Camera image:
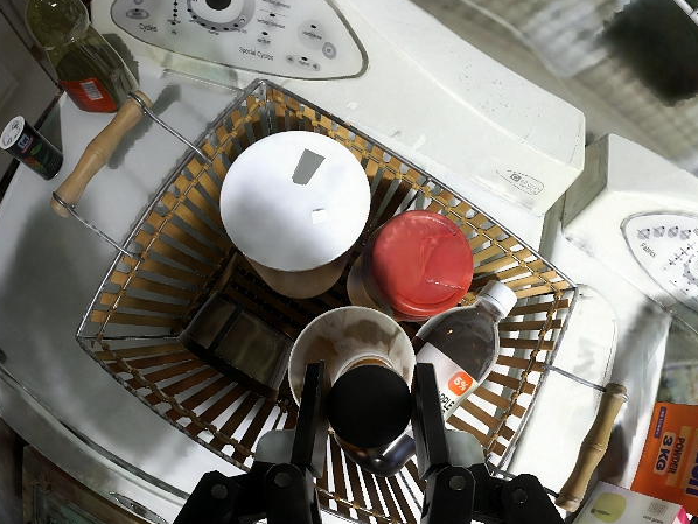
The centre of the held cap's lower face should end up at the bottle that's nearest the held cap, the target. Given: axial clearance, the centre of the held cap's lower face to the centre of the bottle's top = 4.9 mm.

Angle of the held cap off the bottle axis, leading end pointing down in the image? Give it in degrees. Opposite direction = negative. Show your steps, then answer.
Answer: Leading end at [371, 402]
10 mm back along its center line: [370, 405]
If it were straight, that would be at [376, 407]
The difference has a component of 2.1 px up in the image
At about 2.79 px/mm, that's 2.1 / 2.79 = 0.8 mm
Its rear end leans asin(0.8 / 10) = 5° that way, so its leading end points down in the image
Answer: 5

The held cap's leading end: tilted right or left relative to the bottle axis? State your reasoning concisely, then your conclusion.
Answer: Leading end at [371, 402]
10 mm back along its center line: [370, 405]
If it were straight, that would be at [376, 407]
The difference has a component of 6.4 px left
At about 2.87 px/mm, that's 6.4 / 2.87 = 2.2 mm
Its rear end leans asin(2.2 / 10) = 13° that way, so its leading end points right
Answer: Right

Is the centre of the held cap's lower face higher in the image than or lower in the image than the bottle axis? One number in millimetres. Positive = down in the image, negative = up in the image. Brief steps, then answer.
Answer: Leading end at [371, 402], bottle at [369, 388]
Gap along the axis ≈ 4.9 mm
Pushed straight on, it lands at [368, 399]
Its miss has a component of 11.8 px down in the image
Scale that way ≈ 2.51 px/mm
Offset = 11.8 / 2.51 = 4.7 mm
Answer: 4.7

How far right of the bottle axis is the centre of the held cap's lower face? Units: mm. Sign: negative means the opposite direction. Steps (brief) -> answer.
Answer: Leading end at [371, 402], bottle at [369, 388]
Gap along the axis ≈ 4.9 mm
Pushed straight on, it lands at [368, 399]
Its miss has a component of 1.1 px left
Scale that way ≈ 2.56 px/mm
Offset = 1.1 / 2.56 = 0.4 mm
Answer: -0.4
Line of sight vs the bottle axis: 14°
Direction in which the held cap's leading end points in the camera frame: [0.01, 0.24, 0.97]
